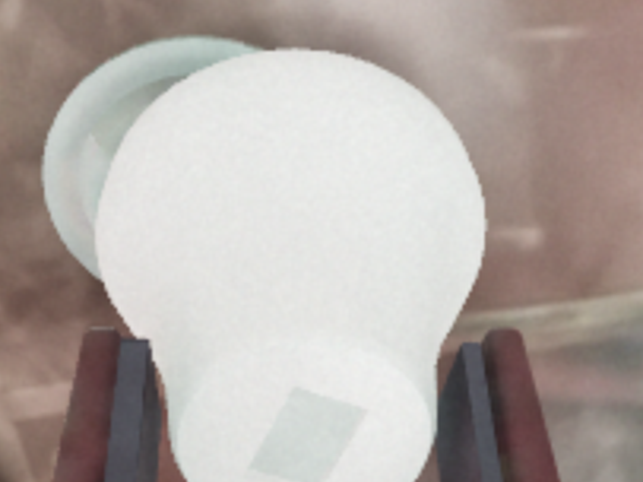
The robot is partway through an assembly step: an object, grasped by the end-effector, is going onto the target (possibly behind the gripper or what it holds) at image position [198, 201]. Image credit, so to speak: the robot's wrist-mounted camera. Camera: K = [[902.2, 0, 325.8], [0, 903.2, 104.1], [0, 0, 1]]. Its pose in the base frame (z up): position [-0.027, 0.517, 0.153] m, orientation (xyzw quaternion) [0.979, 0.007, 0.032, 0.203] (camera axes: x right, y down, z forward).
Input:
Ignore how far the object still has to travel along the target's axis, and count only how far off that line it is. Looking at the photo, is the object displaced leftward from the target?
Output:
No

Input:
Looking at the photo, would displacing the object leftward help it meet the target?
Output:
Yes

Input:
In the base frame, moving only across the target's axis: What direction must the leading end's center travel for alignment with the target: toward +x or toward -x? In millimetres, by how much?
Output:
-x, 14.8 mm

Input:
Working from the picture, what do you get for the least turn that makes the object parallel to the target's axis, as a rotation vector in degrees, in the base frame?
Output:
[-1, 0, 0]

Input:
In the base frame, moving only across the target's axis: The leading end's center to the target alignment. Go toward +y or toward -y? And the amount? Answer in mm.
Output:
+y, 1.4 mm

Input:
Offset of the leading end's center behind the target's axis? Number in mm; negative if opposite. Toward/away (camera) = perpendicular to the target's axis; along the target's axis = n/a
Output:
+0.6

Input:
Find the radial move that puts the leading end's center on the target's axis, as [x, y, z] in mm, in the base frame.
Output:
[-14.8, 1.4, 0.0]
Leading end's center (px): (291, 216)
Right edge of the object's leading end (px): (470, 222)
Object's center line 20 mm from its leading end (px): (296, 294)
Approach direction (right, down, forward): [-0.06, -0.40, 0.92]
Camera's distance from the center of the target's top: 14.5 cm
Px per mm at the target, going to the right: 6.4
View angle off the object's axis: 32.0°
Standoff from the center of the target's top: 2.6 mm
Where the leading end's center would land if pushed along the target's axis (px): (291, 208)
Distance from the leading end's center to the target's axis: 14.8 mm
